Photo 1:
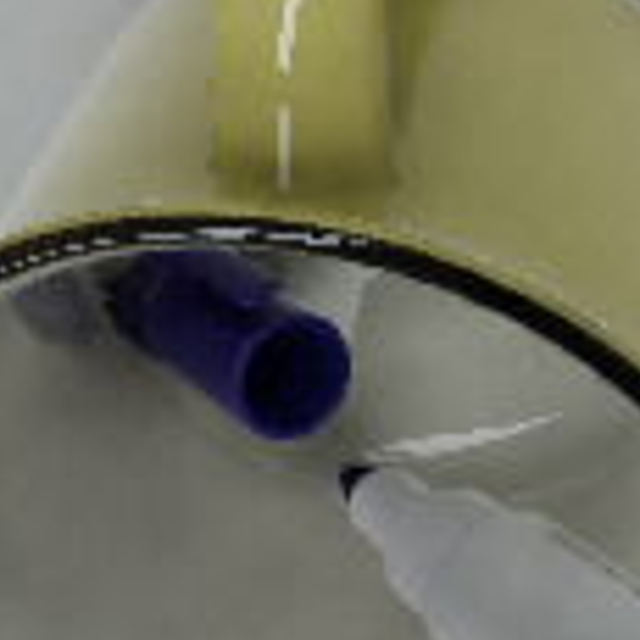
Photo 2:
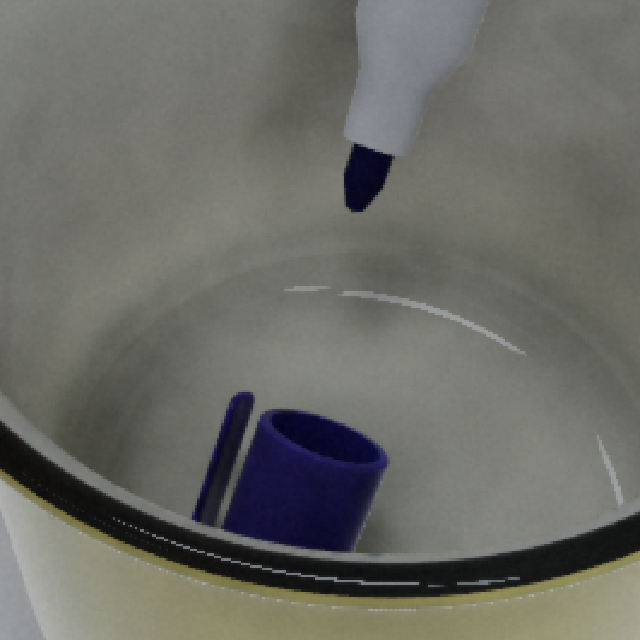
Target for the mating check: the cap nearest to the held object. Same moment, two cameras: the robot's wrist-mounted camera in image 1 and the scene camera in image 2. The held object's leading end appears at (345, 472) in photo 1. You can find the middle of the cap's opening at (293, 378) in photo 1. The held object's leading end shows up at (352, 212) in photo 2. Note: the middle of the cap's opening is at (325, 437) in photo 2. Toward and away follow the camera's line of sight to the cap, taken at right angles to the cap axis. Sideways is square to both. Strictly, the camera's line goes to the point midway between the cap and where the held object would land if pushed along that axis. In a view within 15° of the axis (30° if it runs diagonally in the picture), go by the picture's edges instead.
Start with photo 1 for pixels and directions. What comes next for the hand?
Shift the held object 5.1 mm up in the image and 6.8 mm away from the camera. Then push it straight in.
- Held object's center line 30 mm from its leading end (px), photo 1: (505, 593)
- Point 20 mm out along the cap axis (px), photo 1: (383, 439)
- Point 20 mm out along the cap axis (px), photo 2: (384, 275)
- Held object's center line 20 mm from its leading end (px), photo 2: (414, 28)
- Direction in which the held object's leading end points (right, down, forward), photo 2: [-0.32, 0.91, 0.28]
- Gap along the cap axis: 26.5 mm
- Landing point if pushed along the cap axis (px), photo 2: (272, 437)
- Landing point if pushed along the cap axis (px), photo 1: (226, 386)

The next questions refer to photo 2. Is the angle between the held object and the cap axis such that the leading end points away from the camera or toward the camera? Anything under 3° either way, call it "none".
none

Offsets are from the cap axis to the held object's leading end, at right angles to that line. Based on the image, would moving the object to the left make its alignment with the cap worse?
Yes
